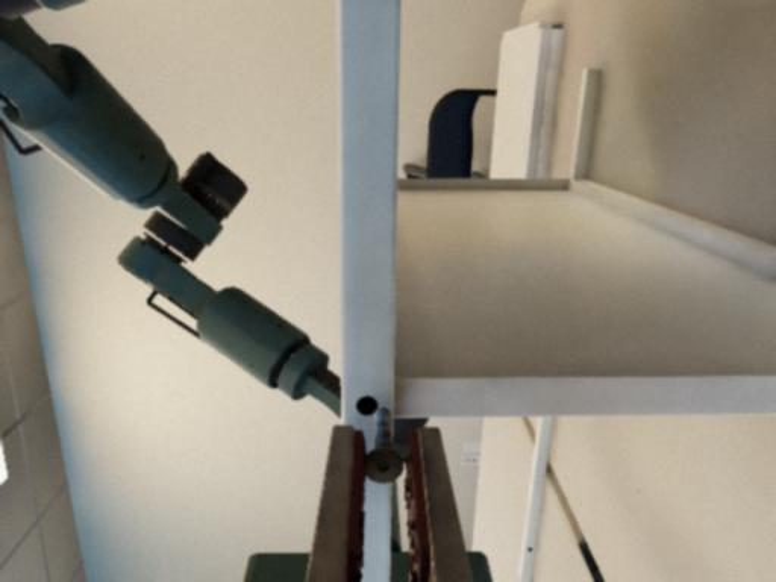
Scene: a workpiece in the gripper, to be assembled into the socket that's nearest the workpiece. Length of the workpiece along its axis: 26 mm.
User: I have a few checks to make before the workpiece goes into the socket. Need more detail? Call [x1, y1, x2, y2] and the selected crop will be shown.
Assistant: [280, 340, 440, 500]
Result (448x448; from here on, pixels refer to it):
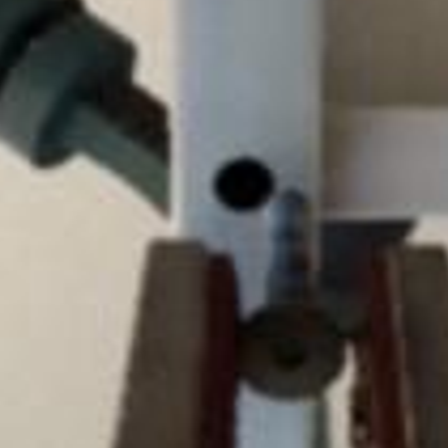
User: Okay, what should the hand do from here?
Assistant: Shift the workpiece 4.4 mm left and 1.6 mm towards the camera. Then guide it straight in.
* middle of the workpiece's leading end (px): [287, 206]
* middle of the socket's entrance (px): [244, 184]
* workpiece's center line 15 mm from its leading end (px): [288, 287]
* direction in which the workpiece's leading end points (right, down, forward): [-0.02, -0.32, 0.95]
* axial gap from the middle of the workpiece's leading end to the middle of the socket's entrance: 1.9 mm
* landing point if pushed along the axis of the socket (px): [287, 197]
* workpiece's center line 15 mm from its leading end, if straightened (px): [290, 283]
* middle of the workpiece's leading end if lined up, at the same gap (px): [244, 193]
